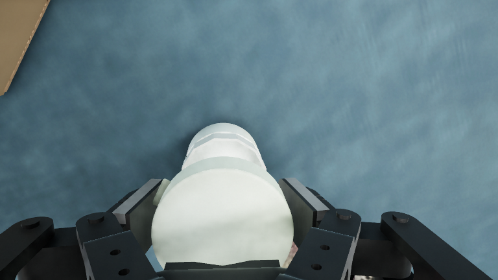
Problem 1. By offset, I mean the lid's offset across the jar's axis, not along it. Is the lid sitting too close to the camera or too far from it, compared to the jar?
Too close

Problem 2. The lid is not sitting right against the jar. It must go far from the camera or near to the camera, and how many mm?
Far from the camera, by 6.7 mm.

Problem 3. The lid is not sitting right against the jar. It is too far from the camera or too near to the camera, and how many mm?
Too near to the camera, by 6.7 mm.

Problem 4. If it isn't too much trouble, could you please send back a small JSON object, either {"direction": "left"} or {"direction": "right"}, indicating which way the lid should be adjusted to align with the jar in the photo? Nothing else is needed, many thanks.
{"direction": "right"}

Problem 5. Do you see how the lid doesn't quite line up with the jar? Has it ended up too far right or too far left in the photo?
It's ended up too far left.
